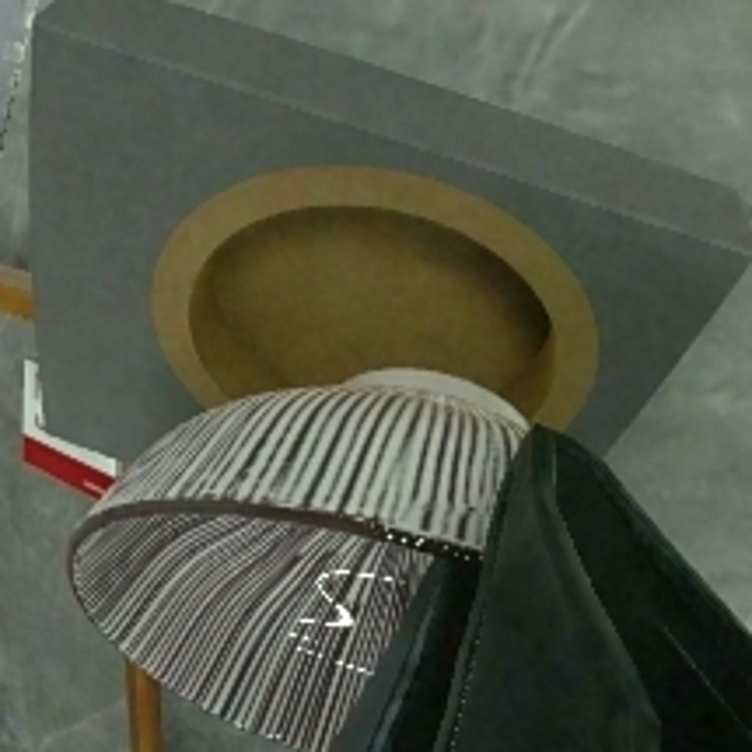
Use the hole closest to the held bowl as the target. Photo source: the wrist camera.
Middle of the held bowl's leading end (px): (427, 445)
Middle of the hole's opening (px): (368, 356)
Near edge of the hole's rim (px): (385, 208)
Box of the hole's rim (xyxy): [188, 205, 556, 465]
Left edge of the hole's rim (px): (188, 322)
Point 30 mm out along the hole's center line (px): (343, 478)
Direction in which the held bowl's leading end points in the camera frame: [0.16, -0.53, 0.83]
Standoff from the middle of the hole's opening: 2.9 mm
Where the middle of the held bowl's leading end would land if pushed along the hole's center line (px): (429, 434)
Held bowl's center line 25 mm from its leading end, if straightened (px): (416, 542)
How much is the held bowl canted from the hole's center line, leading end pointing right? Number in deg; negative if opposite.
6
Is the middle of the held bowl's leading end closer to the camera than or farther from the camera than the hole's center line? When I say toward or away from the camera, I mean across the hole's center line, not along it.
Farther
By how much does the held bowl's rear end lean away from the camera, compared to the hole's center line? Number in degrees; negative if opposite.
-2
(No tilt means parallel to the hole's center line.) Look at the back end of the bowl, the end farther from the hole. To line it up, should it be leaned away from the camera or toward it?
Away
